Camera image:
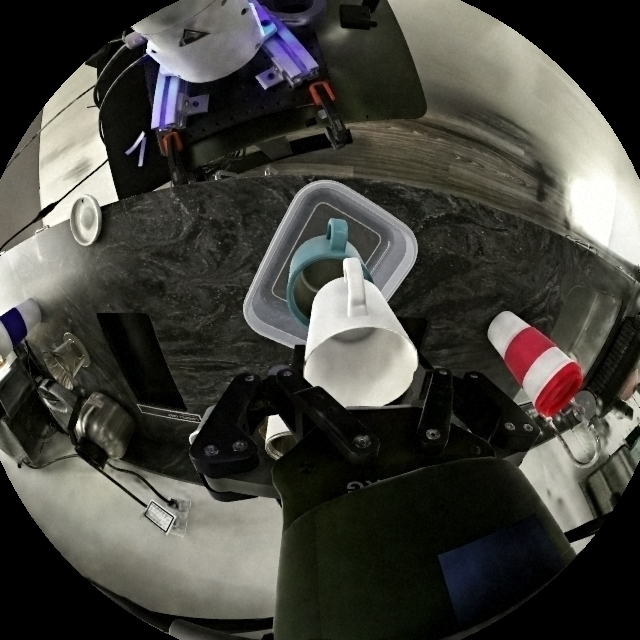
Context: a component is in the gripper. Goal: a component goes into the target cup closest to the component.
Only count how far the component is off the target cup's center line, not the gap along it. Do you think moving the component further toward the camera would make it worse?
No
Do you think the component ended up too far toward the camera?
No
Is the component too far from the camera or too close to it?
Too far from the camera, by 11.9 mm.
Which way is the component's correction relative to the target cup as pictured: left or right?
Left
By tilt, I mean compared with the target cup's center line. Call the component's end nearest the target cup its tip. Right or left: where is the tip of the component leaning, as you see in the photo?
right
